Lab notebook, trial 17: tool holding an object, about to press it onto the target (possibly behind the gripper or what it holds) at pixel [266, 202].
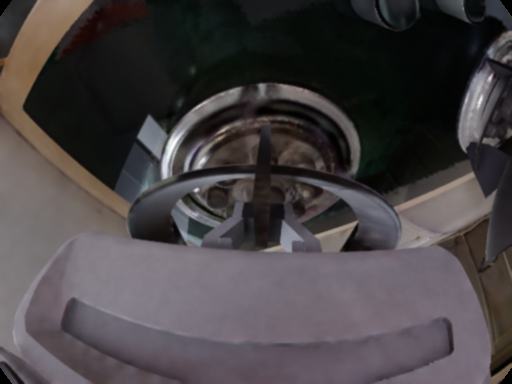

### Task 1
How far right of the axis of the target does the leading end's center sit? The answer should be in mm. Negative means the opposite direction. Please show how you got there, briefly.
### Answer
Leading end at (264, 220), target at (266, 202)
Gap along the axis ≈ 22.0 mm
Pushed straight on, it lands at (262, 203)
Its miss has a component of 4.9 px left
Scale that way ≈ 0.94 px/mm
Offset = 4.9 / 0.94 = 5.2 mm
=> -5.2
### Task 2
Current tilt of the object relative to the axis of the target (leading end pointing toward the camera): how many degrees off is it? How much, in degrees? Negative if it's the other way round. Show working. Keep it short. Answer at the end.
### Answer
If it were straight, the object would be seen about 59° from end-on
It's seen about 58° from end-on
Its back end leans 59 - 58 = 1° toward the camera, so its leading end points away from the camera
=> -1
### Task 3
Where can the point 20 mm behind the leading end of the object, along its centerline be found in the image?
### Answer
(263, 238)
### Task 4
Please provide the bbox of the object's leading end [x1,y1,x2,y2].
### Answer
[159, 119, 369, 261]
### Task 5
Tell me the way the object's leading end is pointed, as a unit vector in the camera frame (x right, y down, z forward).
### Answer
[0.06, -0.77, 0.63]
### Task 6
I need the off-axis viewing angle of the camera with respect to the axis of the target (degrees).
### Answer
55°
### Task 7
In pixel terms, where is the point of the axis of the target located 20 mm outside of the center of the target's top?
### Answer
(269, 218)
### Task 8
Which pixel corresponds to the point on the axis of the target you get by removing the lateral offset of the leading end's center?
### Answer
(269, 220)
